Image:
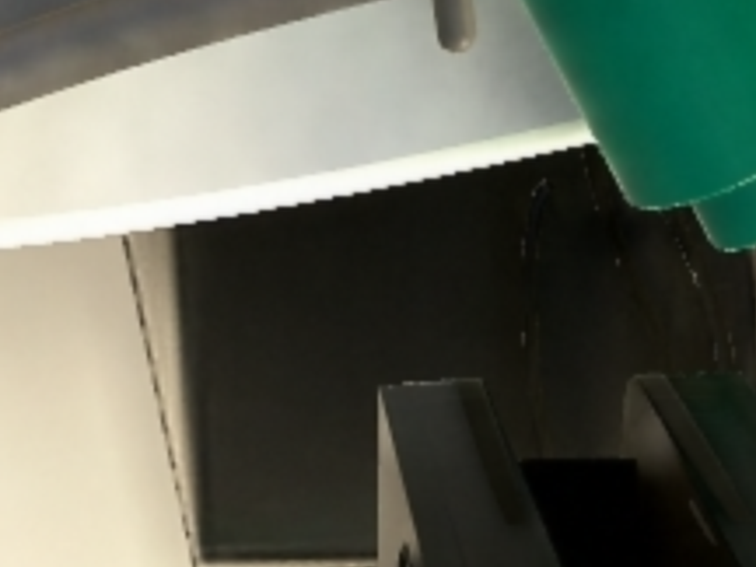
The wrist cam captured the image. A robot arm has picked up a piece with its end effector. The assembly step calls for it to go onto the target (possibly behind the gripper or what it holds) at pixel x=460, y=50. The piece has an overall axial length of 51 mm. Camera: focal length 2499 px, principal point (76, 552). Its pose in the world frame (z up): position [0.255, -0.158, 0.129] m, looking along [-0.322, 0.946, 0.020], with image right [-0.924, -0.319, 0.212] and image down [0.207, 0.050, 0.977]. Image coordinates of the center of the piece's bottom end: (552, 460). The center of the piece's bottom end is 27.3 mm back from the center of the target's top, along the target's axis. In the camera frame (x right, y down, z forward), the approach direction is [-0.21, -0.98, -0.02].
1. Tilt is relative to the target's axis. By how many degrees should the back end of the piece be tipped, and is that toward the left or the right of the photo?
10°, toward the right.
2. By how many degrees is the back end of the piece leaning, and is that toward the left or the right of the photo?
10°, toward the left.
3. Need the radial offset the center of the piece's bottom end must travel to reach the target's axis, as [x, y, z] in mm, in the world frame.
[1.6, -2.2, 0.0]
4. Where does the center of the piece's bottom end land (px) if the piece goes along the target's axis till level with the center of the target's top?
(466, 55)
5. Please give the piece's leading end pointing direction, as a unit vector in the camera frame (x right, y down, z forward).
[-0.04, -1.00, -0.05]
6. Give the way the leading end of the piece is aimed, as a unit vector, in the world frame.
[-0.15, -0.08, -0.98]
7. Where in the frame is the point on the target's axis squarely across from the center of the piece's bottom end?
(548, 461)
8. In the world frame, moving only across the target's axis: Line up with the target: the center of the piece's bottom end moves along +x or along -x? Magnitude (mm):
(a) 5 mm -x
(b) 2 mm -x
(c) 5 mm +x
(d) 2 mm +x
d
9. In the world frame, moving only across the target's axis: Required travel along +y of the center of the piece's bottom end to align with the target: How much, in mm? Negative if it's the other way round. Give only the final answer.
-2
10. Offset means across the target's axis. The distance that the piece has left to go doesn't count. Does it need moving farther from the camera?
No.
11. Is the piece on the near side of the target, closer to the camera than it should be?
No
